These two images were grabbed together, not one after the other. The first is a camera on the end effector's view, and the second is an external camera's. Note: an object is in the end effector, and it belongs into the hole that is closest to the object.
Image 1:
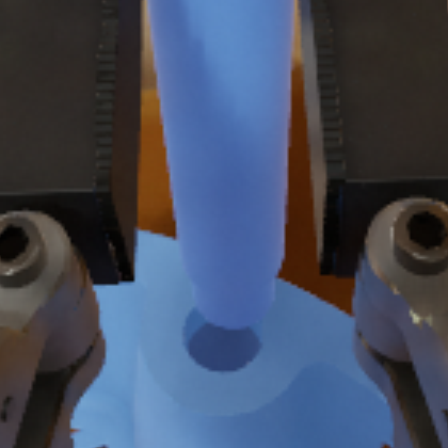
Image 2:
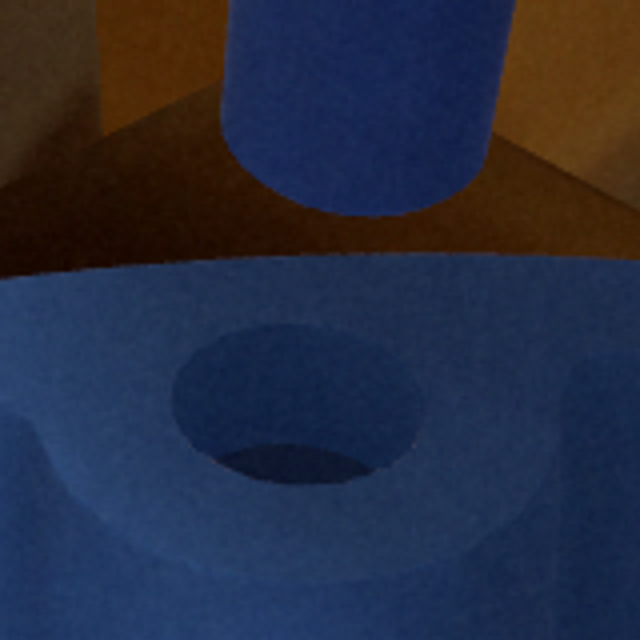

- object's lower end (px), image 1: (233, 290)
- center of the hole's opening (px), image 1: (223, 332)
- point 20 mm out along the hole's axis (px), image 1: (221, 291)
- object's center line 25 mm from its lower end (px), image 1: (231, 238)
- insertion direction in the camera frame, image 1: [0.04, 0.69, 0.73]
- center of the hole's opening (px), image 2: (298, 400)
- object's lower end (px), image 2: (353, 142)
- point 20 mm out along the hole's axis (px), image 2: (314, 167)
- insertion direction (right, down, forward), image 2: [-0.06, 0.68, 0.73]
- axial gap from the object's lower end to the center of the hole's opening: 21.3 mm
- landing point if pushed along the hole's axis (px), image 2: (332, 392)
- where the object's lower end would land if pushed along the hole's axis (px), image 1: (235, 334)

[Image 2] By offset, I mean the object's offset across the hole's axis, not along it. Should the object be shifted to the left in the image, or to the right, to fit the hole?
It should be shifted to the left.

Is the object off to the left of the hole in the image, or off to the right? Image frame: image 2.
It's off to the right.

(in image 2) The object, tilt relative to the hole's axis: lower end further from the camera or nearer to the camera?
further

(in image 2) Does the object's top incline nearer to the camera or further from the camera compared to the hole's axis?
nearer

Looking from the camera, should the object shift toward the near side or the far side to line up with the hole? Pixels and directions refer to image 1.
Far side
